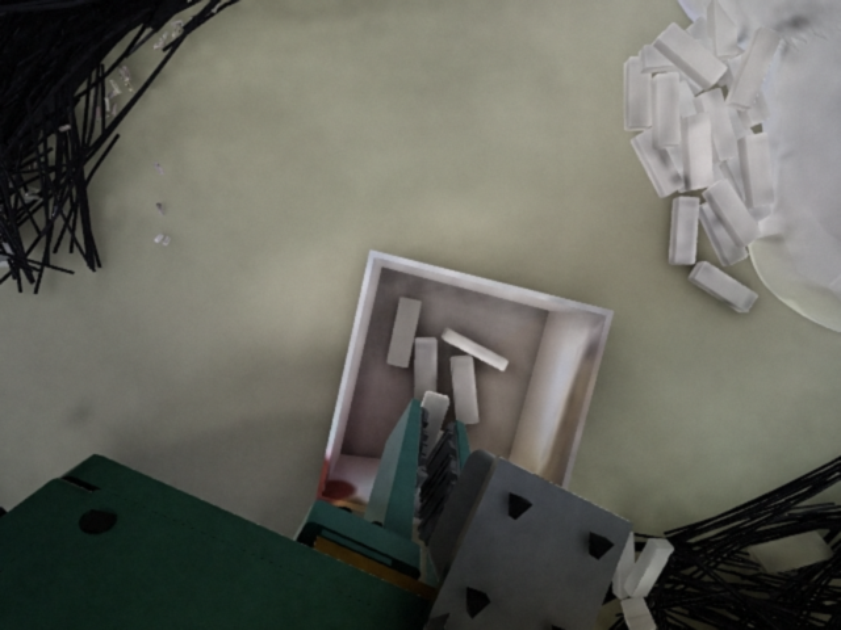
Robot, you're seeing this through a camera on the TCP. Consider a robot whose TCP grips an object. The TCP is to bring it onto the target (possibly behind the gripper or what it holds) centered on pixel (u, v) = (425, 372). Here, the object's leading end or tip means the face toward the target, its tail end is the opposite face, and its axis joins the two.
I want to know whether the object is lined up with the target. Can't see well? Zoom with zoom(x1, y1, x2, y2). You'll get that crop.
zoom(290, 260, 570, 540)
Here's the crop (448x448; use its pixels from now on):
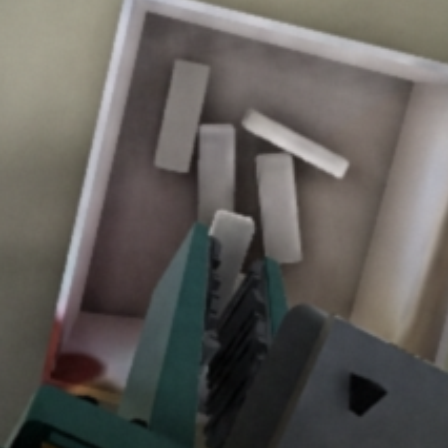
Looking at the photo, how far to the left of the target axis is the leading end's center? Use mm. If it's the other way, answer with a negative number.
+0.2
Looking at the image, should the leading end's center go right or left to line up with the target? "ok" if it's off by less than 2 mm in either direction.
ok
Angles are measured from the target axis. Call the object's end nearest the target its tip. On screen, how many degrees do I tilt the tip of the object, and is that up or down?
10°, down
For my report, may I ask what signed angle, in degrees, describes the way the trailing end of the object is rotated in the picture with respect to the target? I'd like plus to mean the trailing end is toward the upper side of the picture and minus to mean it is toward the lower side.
-10°
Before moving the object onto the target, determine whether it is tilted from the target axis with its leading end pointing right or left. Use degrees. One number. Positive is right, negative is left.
0
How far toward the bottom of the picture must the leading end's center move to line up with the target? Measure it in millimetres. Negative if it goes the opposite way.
-20.9
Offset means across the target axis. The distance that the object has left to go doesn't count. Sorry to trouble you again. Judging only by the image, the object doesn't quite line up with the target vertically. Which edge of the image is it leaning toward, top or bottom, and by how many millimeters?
Bottom, 20.9 mm
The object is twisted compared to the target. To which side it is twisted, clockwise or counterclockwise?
Clockwise
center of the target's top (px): [216, 181]
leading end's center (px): [218, 265]
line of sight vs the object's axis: 28°
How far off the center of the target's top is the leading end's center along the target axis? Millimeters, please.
Unclear from nearly end-on: roughly 0 to 19 mm. A side view would help.
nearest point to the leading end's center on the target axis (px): [219, 189]
